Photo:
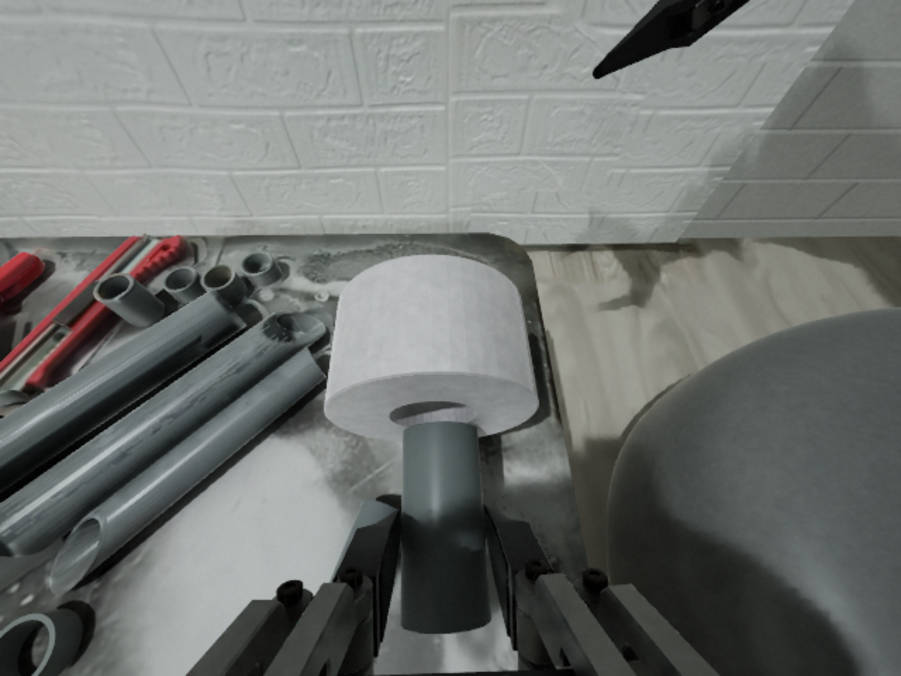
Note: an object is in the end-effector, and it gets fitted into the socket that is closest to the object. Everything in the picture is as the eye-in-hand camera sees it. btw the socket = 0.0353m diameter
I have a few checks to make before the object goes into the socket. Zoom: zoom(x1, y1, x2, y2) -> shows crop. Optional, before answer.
zoom(250, 350, 560, 660)
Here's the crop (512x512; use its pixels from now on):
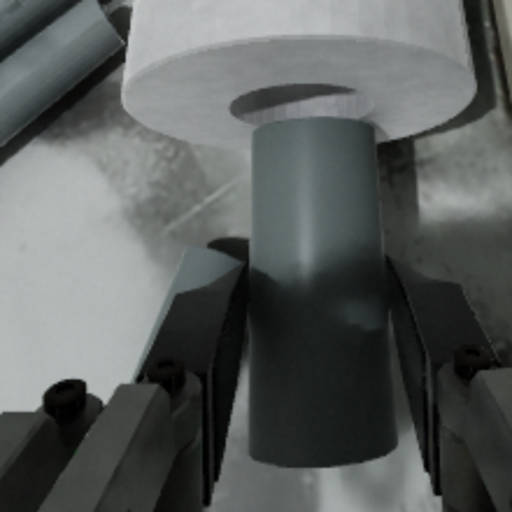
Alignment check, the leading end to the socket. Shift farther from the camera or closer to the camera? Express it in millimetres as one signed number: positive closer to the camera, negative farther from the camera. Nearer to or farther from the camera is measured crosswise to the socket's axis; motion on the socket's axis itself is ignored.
15.8
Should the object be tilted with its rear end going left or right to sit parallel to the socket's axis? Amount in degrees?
0°
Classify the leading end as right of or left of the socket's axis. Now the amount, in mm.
Right, 2.8 mm
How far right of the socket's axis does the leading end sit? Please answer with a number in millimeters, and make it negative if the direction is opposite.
2.8
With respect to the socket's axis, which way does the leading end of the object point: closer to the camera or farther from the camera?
Closer
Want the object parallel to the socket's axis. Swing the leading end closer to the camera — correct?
No
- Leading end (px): (313, 131)
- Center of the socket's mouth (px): (302, 108)
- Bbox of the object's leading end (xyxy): [251, 116, 374, 143]
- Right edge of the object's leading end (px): (374, 129)
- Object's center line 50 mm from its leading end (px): (320, 350)
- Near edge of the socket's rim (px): (300, 83)
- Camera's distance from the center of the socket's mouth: 15.1 cm
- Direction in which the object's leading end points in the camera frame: [-0.04, -0.90, 0.44]
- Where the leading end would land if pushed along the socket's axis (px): (313, 126)
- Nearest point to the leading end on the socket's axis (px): (302, 113)
